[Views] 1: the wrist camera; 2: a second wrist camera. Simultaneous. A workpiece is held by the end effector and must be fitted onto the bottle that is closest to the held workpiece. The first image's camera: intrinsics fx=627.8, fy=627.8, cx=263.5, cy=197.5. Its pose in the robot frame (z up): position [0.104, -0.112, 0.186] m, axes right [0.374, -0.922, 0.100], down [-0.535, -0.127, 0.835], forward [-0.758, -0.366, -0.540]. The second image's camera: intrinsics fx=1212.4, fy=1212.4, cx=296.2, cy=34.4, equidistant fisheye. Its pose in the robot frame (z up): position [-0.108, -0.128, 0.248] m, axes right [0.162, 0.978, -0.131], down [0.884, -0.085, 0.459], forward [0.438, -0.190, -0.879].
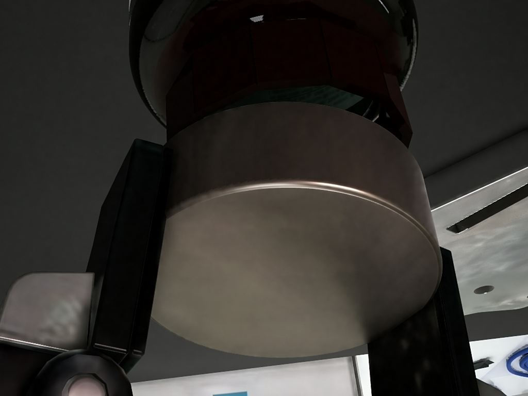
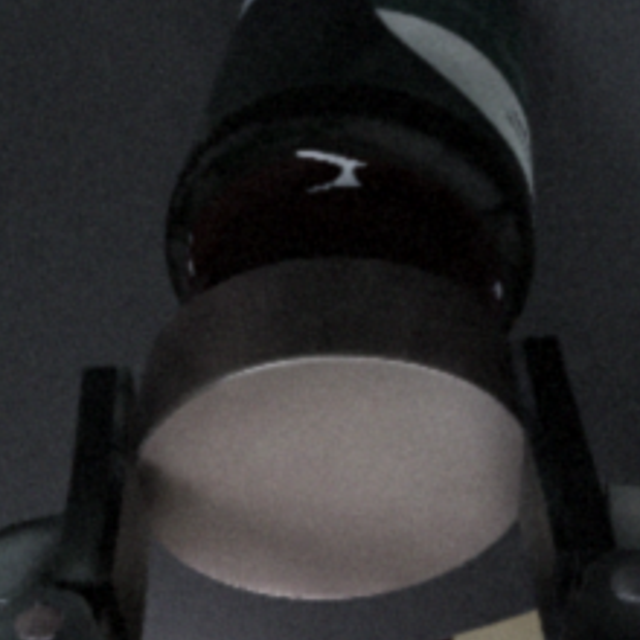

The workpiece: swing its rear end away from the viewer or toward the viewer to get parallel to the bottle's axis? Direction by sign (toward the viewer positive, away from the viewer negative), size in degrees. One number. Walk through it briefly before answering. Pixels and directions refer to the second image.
If it were straight, the workpiece would be seen about 45° from end-on
It's seen about 48° from end-on
Its rear end leans 48 - 45 = 3° away from the viewer, so its leading end points toward the viewer
So: 3
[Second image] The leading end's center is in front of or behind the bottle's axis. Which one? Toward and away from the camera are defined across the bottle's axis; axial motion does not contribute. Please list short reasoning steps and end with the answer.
The second image: leading end at [328, 395], bottle at [329, 372]
The first image: leading end at [282, 208], bottle at [290, 163]
Let g be the gap along the axis, d the offset away from the second image's camera, and s the offset to the right in the second image
s ≈ 0.4 mm
In the second image it looks 3.3 mm out along the axis: 0.69 g + 0.72 d = 3.3
In the first image it looks 8.5 mm out along the axis: 0.81 g - 0.42 d - 0.41 s = 8.5
Solving: g = 8.7 mm, d = -3.8 mm
So: In front
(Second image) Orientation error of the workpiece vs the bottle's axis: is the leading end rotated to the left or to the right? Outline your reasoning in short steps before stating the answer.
Leading end at [328, 395]
10 mm back along its center line: [331, 448]
If it were straight, that would be at [320, 445]
The difference has a component of 11.7 px to the right
At about 7.25 px/mm, that's 11.7 / 7.25 = 1.6 mm
Its rear end leans asin(1.6 / 10) = 9° that way, so its leading end points to the left
So: Left
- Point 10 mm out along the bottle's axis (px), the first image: [297, 205]
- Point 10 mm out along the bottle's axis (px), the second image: [321, 419]
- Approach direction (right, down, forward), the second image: [0.13, -0.46, 0.88]
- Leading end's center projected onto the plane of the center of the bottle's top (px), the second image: [335, 355]
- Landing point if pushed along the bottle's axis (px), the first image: [277, 172]
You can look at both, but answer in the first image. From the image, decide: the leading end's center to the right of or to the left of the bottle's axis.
Left
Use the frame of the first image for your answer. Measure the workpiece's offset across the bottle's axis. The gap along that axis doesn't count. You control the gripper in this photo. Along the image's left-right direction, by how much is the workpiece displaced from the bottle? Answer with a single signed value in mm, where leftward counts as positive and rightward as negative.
+2.9 mm
